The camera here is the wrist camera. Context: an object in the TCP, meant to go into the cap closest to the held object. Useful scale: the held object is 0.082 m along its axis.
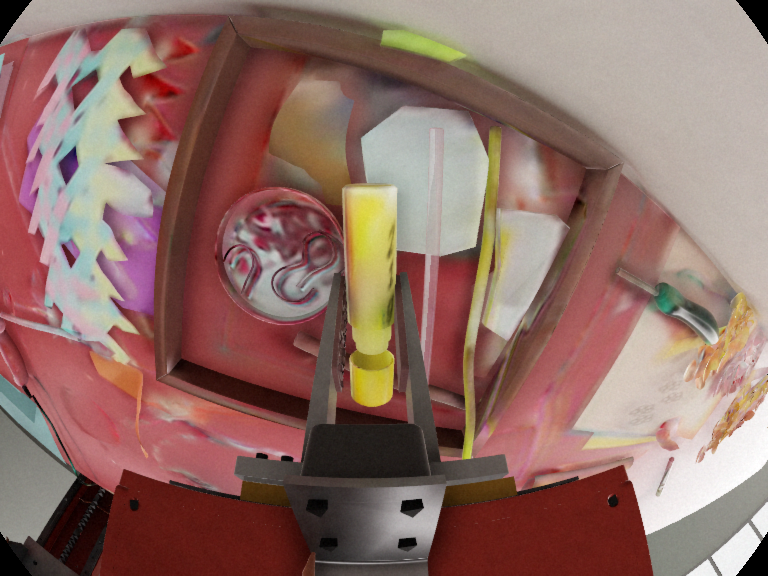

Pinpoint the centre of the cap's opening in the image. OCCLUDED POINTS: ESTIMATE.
(371, 358)
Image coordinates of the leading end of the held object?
(372, 345)
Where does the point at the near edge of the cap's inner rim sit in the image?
(371, 370)
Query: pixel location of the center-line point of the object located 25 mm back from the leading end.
(371, 303)
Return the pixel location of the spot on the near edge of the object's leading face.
(372, 354)
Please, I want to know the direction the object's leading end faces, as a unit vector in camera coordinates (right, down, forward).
[0.00, 0.92, 0.39]
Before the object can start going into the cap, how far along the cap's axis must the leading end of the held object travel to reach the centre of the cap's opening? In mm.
7 mm
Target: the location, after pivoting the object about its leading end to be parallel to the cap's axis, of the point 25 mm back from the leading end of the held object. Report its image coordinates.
(372, 302)
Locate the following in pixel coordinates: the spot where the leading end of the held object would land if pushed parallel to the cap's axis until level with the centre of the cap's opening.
(372, 356)
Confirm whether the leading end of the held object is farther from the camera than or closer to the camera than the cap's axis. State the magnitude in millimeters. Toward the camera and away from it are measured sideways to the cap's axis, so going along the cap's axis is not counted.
2 mm farther
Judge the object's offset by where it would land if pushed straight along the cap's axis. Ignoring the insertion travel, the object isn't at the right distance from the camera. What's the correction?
Bring it closer to the camera.
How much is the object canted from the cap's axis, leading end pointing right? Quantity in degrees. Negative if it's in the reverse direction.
+1.2
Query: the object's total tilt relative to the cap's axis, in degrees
1.9
